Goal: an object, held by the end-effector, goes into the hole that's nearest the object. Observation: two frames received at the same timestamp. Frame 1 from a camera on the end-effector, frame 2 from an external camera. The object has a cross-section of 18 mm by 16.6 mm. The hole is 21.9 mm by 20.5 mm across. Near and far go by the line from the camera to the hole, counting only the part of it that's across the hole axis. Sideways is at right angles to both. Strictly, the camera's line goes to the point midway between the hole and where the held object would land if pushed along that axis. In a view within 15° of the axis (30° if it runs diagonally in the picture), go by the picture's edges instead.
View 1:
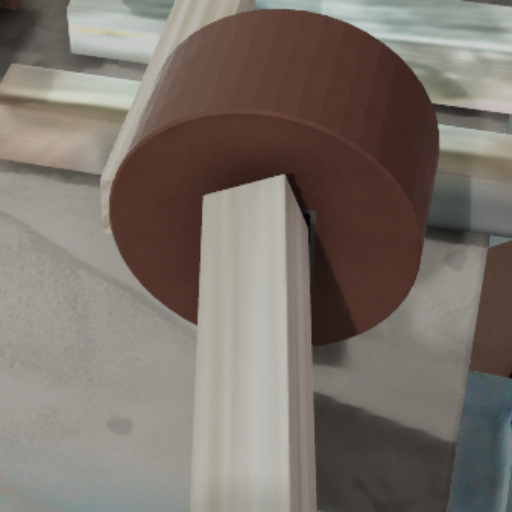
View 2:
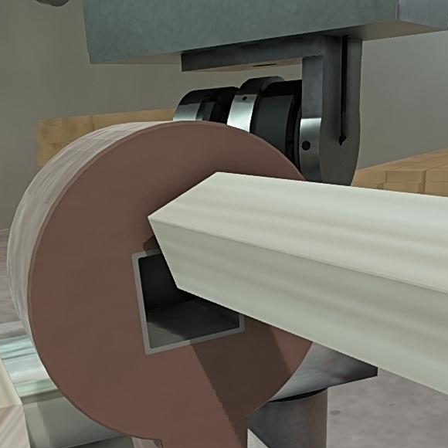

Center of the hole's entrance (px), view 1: (260, 242)
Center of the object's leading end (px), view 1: (256, 211)
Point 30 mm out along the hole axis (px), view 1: (232, 340)
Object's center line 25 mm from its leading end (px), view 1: (255, 300)
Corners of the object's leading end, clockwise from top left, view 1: (202, 194), (285, 172), (308, 228), (229, 247)
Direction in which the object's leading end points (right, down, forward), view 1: [0.04, -0.82, 0.57]
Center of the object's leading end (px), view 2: (196, 230)
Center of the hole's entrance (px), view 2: (191, 294)
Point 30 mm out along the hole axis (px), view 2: (253, 332)
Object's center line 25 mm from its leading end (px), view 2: (278, 251)
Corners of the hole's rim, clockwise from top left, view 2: (137, 258), (232, 238), (239, 327), (150, 349)
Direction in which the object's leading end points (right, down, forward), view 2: [-0.50, -0.31, 0.80]
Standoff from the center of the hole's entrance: 6 mm
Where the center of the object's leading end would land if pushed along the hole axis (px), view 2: (185, 226)
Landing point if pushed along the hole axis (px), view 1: (262, 191)
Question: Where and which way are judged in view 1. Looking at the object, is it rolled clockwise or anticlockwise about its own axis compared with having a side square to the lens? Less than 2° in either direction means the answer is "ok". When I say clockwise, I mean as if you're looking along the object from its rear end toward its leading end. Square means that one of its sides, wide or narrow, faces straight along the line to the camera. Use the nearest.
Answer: Anticlockwise
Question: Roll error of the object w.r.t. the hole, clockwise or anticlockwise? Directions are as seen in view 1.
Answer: Anticlockwise
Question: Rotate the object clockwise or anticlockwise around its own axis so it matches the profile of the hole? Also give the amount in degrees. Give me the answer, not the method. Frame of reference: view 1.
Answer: 18° clockwise
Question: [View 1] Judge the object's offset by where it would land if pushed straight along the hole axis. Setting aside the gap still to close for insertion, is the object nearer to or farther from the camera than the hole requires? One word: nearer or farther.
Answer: nearer
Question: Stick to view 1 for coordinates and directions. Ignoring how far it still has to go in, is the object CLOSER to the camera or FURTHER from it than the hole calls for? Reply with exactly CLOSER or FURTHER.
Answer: CLOSER
